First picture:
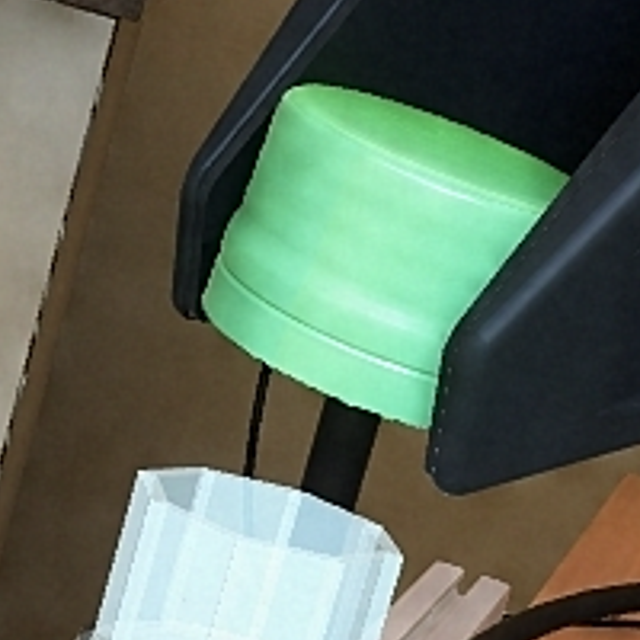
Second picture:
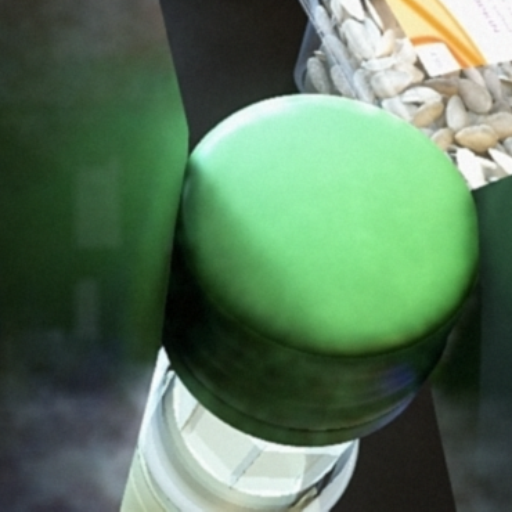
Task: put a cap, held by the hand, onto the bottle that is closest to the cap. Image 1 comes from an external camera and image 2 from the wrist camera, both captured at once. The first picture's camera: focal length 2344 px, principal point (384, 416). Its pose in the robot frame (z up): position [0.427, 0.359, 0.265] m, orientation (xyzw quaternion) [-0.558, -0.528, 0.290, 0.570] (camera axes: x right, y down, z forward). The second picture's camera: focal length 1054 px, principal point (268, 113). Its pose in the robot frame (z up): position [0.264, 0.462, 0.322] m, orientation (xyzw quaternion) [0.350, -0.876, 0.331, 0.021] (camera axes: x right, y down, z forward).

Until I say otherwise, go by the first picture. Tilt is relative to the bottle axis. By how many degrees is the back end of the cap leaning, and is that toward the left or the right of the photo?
5°, toward the right.
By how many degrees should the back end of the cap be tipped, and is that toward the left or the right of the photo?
5°, toward the left.
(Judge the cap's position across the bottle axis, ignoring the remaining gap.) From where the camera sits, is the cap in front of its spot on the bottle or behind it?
in front
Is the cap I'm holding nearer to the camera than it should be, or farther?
It's nearer than it should be.
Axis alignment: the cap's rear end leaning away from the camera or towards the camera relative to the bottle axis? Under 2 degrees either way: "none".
towards
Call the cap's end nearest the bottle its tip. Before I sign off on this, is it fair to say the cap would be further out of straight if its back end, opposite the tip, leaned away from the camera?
No
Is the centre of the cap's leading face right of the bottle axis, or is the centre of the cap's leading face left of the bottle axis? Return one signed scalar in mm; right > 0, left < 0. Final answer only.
4
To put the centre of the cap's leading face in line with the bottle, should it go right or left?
left
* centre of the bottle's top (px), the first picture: (269, 513)
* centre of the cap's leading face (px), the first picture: (369, 360)
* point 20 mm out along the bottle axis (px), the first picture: (344, 253)
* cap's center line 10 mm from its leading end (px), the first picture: (418, 233)
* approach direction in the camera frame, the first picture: [-0.28, 0.94, 0.18]
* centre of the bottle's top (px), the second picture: (296, 358)
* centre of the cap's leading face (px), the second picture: (297, 309)
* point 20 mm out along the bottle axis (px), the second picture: (362, 270)
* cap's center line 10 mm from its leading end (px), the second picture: (317, 254)
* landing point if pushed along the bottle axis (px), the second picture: (259, 364)
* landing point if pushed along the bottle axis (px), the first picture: (319, 531)
